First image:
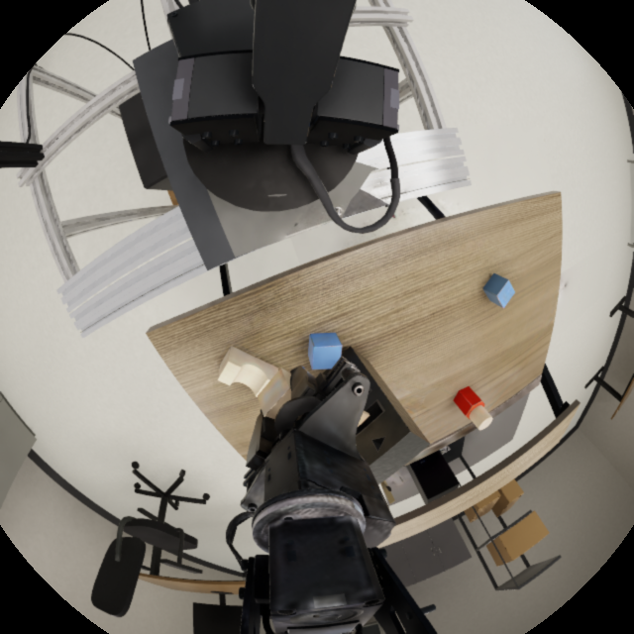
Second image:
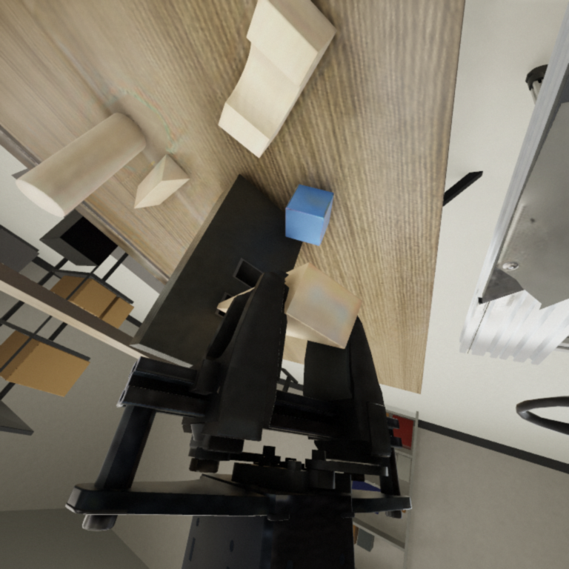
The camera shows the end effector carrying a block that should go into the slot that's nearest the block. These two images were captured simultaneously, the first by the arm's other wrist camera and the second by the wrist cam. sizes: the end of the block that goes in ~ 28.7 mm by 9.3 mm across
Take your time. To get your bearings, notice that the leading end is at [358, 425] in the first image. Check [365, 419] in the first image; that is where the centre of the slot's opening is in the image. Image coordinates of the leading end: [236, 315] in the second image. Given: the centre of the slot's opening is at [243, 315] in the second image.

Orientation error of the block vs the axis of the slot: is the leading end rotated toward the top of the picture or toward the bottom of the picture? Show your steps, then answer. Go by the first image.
Leading end at [358, 425]
50 mm back along its center line: [316, 410]
If it were straight, that would be at [317, 401]
The difference has a component of 8.0 px toward the bottom of the picture
At about 1.32 px/mm, that's 8.0 / 1.32 = 6.1 mm
Its rear end leans asin(6.1 / 50) = 7° that way, so its leading end points toward the top of the picture
=> Up
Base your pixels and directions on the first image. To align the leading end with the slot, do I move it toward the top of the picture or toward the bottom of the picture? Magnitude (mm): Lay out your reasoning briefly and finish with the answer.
Leading end at [358, 425], slot at [365, 419]
Gap along the axis ≈ 4.9 mm
Pushed straight in, it lands at [361, 427]
Its miss has a component of 8.8 px toward the bottom of the picture
Scale that way ≈ 1.13 px/mm
Offset = 8.8 / 1.13 = 7.8 mm
=> Up, 7.8 mm
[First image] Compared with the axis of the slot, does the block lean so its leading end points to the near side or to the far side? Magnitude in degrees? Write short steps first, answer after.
If it were straight, the block would be seen about 45° from end-on
It's seen about 40° from end-on
Its rear end leans 45 - 40 = 5° to the near side, so its leading end points to the far side
=> Far side, 5 degrees
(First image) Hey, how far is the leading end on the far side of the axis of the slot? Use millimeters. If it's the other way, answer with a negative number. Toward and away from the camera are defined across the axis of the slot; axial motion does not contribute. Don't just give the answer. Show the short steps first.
The first image: leading end at [358, 425], slot at [365, 419]
The second image: leading end at [236, 315], slot at [243, 315]
Let g be the gap along the axis, d the offset away from the first image's camera, and s the offset downward in the first image
s ≈ 7.8 mm
In the first image it looks 2.5 mm out along the axis: 0.7 g + 0.72 d - 0.02 s = 2.5
In the second image it looks -0.9 mm across the axis (down is positive): -0.97 d - 0.24 s = -0.9
Solving: g = 4.8 mm, d = -1.0 mm
=> -1.0
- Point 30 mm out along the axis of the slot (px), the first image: [343, 406]
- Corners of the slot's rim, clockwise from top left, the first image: [349, 425], [376, 401], [383, 411], [354, 436]
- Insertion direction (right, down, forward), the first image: [0.70, 0.59, 0.41]
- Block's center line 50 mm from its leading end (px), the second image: [272, 313]
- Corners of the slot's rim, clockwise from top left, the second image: [227, 294], [265, 317], [259, 335], [218, 313]
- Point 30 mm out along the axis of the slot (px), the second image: [267, 310]
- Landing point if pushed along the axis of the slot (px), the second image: [233, 316]
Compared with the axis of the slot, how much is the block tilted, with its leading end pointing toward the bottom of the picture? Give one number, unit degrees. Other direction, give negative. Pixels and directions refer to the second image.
-3
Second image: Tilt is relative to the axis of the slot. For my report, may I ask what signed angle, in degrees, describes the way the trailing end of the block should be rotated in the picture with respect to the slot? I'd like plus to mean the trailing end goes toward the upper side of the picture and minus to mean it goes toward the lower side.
+3°
